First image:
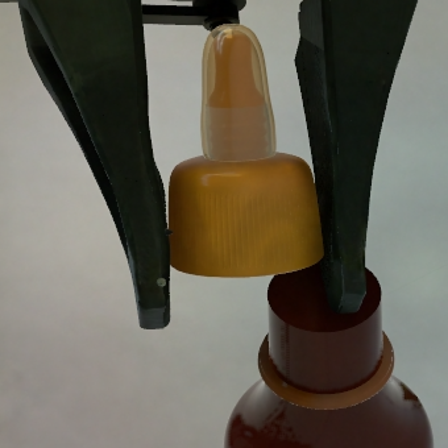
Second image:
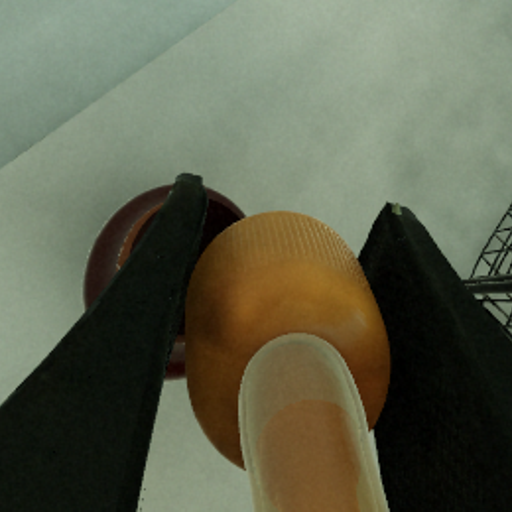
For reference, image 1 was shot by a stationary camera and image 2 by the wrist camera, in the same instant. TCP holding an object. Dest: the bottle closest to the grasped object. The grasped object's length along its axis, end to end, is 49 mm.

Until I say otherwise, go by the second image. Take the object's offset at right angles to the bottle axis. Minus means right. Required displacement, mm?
15 mm

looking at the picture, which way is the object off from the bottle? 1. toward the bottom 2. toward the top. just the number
1

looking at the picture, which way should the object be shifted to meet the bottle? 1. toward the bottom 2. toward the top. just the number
2

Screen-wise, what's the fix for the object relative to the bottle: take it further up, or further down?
Take it further up on the screen.

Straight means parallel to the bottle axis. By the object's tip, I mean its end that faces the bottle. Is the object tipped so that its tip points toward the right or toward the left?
Its tip points toward the right.

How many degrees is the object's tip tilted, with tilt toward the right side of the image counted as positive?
5°

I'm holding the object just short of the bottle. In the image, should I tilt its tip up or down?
Down

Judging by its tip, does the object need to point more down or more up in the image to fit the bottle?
down
